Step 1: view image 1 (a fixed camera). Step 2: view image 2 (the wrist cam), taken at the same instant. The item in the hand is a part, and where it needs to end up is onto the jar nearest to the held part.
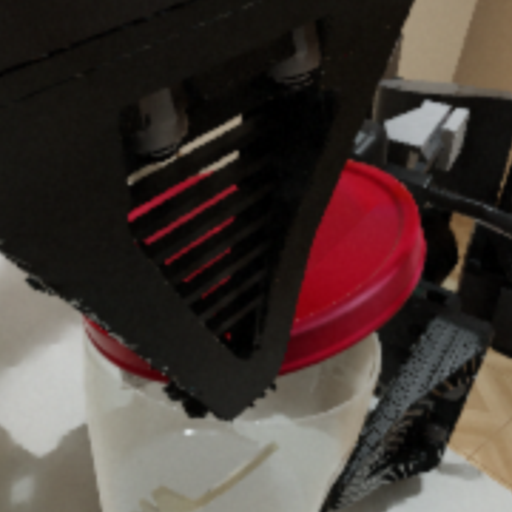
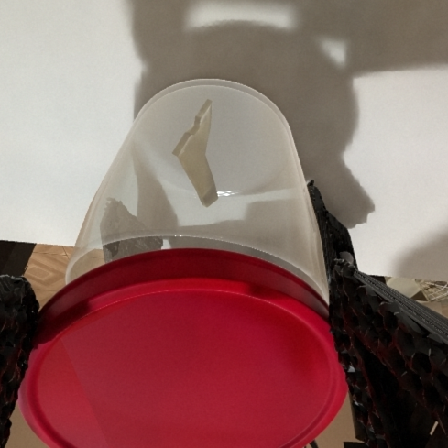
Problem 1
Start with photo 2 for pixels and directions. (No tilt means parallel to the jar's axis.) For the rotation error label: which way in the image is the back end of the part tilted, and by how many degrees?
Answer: Right, 7°
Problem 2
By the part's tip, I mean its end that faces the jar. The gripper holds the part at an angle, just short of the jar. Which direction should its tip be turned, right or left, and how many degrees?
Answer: Right, 7 degrees
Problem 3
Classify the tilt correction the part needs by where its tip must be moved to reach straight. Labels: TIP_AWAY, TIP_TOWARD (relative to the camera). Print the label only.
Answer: TIP_TOWARD
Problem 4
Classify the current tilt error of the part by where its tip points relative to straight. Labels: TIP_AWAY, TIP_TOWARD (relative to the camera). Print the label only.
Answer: TIP_AWAY
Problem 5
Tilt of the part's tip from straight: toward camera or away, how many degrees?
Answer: Away, 21°
